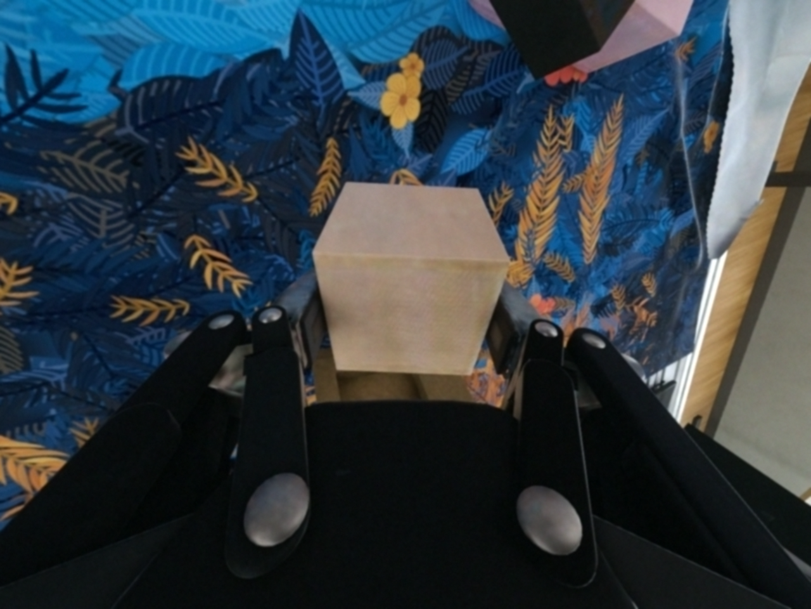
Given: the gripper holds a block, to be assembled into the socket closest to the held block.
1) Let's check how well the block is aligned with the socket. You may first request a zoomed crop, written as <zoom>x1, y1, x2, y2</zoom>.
<zoom>210, 199, 620, 609</zoom>
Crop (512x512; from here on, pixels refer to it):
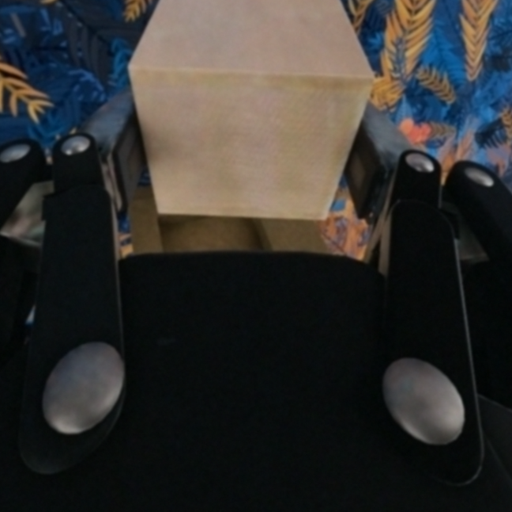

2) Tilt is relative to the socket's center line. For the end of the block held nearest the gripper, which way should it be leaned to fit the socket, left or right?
right

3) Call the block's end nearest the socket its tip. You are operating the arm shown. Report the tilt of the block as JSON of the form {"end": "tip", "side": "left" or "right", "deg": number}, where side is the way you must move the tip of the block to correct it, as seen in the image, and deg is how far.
{"end": "tip", "side": "left", "deg": 7}

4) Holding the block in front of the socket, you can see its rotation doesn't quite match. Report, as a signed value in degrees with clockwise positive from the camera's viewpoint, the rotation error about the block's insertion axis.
+20 degrees

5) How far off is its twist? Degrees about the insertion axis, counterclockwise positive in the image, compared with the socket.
-20

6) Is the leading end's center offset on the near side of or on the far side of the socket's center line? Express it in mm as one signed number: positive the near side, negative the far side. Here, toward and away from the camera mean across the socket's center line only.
-1

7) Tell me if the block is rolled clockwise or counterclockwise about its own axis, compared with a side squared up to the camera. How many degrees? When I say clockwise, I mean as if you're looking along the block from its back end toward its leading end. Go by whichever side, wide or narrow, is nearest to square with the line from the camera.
1 degree counterclockwise

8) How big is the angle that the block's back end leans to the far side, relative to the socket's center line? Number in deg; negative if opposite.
1

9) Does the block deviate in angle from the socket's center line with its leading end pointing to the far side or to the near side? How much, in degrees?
1 degree to the near side

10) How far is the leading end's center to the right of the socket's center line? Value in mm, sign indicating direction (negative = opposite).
0

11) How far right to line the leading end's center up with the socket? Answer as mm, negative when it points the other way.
0

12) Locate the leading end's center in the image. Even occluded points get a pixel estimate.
[243, 157]

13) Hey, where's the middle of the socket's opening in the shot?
[219, 251]

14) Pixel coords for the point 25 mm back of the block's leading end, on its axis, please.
[246, 109]

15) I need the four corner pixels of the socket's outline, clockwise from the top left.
[156, 217], [252, 198], [289, 290], [176, 323]

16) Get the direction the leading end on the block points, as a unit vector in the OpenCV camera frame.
[-0.04, 0.74, 0.68]

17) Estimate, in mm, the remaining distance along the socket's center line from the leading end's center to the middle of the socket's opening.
82 mm
